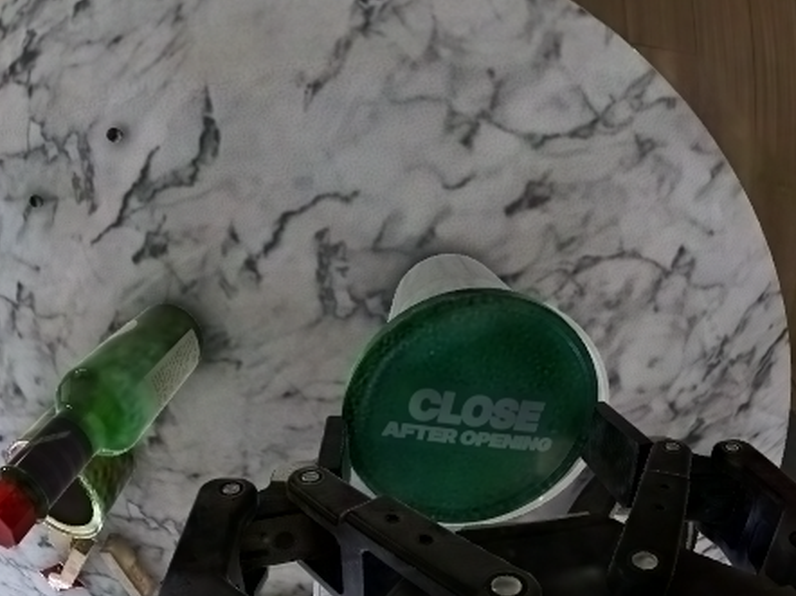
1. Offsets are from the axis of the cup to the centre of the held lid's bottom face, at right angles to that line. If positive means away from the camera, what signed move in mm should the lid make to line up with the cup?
+9.3 mm

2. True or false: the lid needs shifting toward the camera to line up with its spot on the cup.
False

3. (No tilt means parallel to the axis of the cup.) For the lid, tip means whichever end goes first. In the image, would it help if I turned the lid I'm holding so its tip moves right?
Yes

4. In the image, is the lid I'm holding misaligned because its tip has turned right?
No

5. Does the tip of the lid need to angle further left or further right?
Further right

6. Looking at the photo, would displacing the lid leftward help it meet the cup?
No
